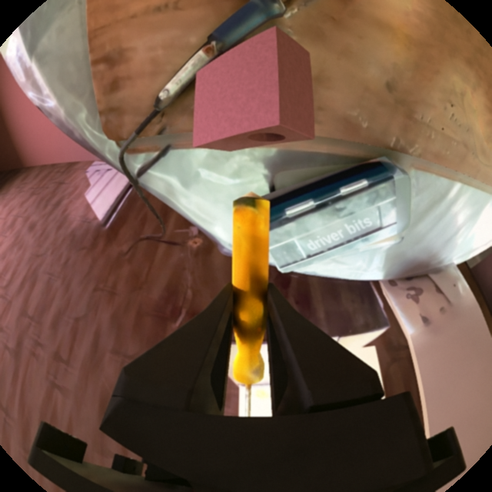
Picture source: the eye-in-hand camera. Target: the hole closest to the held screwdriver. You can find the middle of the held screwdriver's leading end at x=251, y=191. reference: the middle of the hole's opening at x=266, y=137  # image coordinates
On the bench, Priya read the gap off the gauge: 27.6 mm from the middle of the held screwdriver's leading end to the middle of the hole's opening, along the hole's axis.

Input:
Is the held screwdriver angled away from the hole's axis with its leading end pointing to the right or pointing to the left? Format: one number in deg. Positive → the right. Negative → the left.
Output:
0

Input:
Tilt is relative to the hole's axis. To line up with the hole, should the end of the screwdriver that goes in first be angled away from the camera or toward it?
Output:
toward

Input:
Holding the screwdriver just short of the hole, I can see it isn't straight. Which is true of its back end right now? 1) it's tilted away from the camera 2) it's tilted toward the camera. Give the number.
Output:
2
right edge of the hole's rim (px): x=285, y=138
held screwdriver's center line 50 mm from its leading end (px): x=250, y=291
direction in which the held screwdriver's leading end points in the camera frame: [0.01, -1.00, -0.07]
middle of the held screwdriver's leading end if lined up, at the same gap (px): x=266, y=191
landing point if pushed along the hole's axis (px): x=251, y=137
